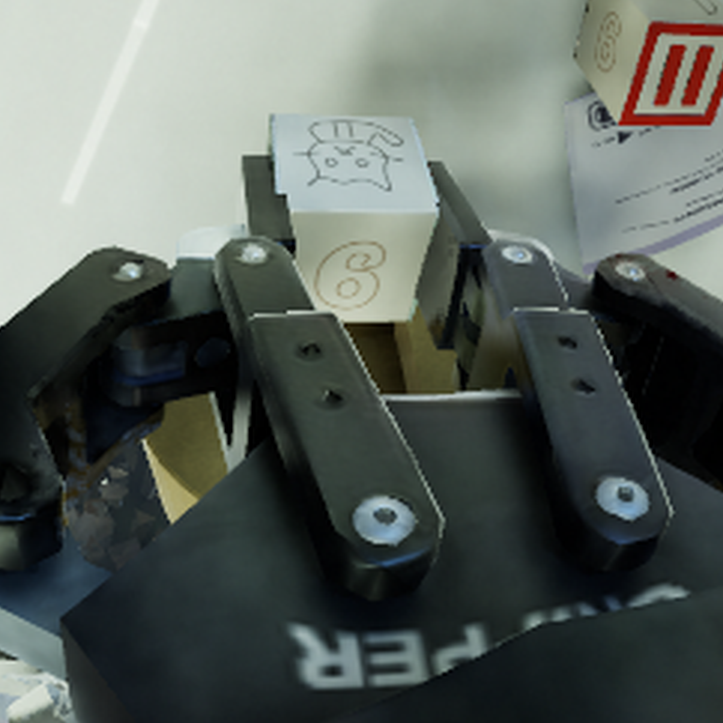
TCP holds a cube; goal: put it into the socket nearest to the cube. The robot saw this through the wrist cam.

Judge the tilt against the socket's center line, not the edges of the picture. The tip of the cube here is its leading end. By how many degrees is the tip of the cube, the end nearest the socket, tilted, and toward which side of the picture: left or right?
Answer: 8° to the left
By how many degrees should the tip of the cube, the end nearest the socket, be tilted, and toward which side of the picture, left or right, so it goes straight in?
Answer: 8° to the right
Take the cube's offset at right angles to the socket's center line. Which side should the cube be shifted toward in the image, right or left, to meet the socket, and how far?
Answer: Right, 1.2 mm
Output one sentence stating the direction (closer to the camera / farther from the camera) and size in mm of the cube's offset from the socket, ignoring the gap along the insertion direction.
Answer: The cube is 2.5 mm farther from the camera.
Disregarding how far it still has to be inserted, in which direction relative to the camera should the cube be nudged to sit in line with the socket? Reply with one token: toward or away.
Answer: toward
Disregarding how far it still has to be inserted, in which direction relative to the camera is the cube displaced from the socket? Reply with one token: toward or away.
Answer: away
